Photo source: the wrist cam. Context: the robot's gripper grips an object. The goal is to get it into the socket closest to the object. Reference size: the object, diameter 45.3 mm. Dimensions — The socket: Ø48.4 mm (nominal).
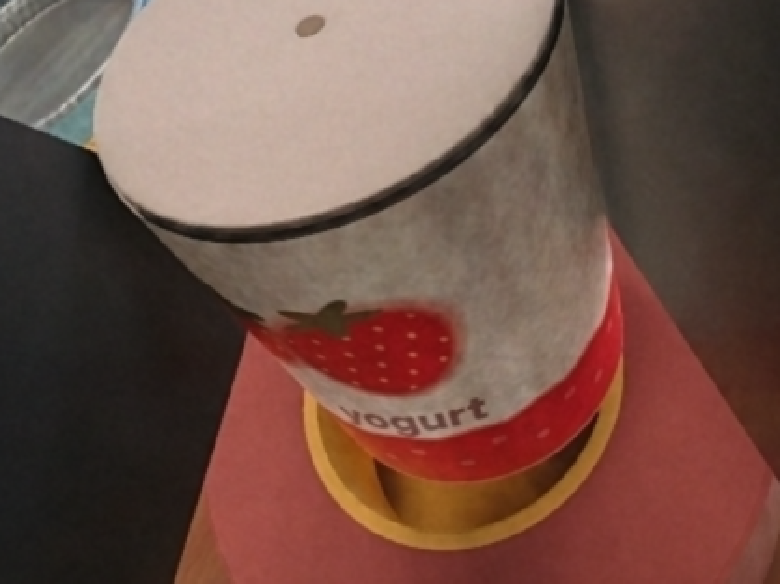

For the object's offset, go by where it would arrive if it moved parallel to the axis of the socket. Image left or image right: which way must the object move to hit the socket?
Image left

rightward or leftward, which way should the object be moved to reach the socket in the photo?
leftward

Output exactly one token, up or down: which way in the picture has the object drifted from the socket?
up

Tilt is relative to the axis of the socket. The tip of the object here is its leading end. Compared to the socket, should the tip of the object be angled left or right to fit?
Right.

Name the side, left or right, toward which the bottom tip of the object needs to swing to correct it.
right

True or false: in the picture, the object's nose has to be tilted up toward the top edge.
True

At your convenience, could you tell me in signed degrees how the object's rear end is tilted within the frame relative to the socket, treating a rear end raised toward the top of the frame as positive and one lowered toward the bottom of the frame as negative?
+2°
